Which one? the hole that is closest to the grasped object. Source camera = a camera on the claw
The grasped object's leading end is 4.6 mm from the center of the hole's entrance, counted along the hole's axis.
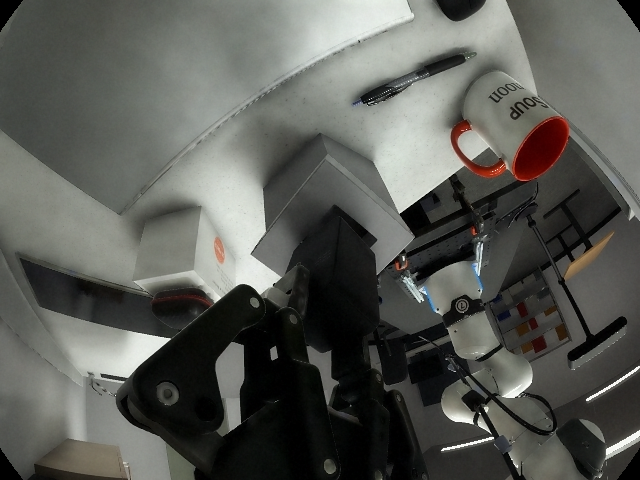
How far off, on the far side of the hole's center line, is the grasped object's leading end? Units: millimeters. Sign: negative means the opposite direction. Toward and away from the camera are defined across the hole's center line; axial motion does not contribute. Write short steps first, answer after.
Leading end at (334, 248), hole at (334, 246)
Gap along the axis ≈ 4.6 mm
Pushed straight in, it lands at (334, 246)
Its miss has a component of 0.2 px away from the camera
Scale that way ≈ 1.18 px/mm
Offset = 0.2 / 1.18 = 0.2 mm
=> 0.2
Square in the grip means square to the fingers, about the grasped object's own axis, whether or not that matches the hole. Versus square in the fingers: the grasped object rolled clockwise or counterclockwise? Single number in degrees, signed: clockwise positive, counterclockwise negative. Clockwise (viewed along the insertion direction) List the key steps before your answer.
Across its leading end, its midline runs from (316, 230) to (350, 265)
Square in the fingers, that would run from (316, 231) to (351, 265)
So it's rolled about 1° clockwise
=> 1
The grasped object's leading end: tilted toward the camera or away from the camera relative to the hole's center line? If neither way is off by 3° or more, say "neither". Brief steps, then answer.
Leading end at (334, 248)
50 mm back along its center line: (328, 294)
If it were straight, that would be at (333, 284)
The difference has a component of 11.1 px away from the camera
At about 1.4 px/mm, that's 11.1 / 1.4 = 7.9 mm
Its tail end leans asin(7.9 / 50) = 9° that way, so its leading end points toward the camera
=> Toward
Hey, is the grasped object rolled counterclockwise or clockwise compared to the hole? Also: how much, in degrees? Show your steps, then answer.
Across its leading end, its midline runs from (316, 230) to (350, 265)
Matched to the hole, that would run from (313, 233) to (353, 263)
So it's rolled about 9° clockwise
=> Clockwise, 9°
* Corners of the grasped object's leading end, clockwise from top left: (296, 245), (337, 214), (372, 252), (331, 277)
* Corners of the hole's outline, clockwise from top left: (334, 203), (378, 239), (334, 283), (292, 252)
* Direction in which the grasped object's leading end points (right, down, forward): [0.12, -0.52, 0.84]
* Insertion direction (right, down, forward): [0.06, -0.38, 0.92]
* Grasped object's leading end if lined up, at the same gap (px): (334, 248)
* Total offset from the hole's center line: 0.4 mm
